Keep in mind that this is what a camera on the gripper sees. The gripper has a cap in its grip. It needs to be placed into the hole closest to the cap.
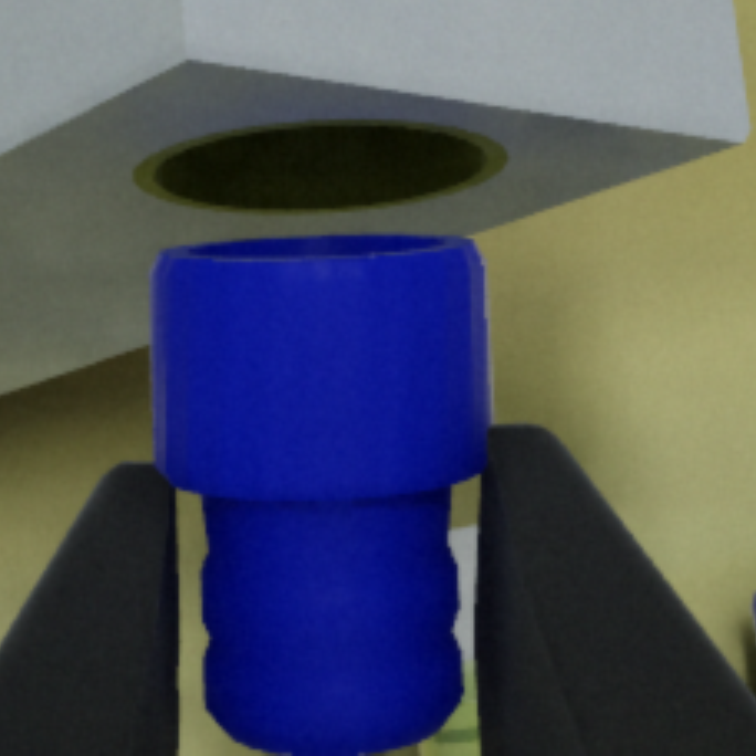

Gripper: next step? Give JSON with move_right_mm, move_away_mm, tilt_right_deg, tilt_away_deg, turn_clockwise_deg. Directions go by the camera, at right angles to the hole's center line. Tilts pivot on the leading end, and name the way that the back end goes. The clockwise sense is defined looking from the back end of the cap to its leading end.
{"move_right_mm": 0.4, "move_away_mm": 5.7, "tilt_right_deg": 1, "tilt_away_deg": -16, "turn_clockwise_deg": 0}

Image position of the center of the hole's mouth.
(320, 170)

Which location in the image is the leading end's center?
(316, 246)

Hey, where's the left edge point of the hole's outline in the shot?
(153, 179)

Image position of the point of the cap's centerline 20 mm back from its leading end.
(333, 692)

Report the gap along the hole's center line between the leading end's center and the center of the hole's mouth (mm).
5 mm

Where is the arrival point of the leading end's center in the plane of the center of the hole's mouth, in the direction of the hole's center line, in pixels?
(311, 141)

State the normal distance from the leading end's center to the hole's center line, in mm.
6 mm
